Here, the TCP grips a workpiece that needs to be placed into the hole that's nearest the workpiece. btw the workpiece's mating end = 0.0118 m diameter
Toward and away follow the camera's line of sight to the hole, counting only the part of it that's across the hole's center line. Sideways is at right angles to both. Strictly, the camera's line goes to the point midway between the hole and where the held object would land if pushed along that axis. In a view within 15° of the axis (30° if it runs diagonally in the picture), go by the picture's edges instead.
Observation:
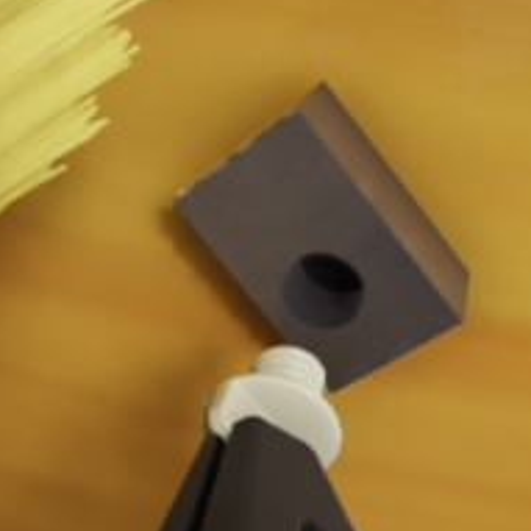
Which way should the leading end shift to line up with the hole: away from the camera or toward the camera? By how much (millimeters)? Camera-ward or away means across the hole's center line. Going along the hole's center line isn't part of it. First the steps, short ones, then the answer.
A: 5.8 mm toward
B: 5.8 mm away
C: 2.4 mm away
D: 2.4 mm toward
Leading end at (290, 371), hole at (322, 292)
Gap along the axis ≈ 17.0 mm
Pushed straight in, it lands at (314, 319)
Its miss has a component of 28.3 px away from the camera
Scale that way ≈ 4.87 px/mm
Offset = 28.3 / 4.87 = 5.8 mm
Final answer: A
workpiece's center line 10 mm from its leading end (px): (278, 409)
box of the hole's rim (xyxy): [280, 253, 364, 329]
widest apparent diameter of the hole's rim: 85 px
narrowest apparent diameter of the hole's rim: 73 px
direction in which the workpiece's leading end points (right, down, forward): [0.16, -0.32, 0.93]
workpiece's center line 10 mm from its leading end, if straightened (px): (273, 407)
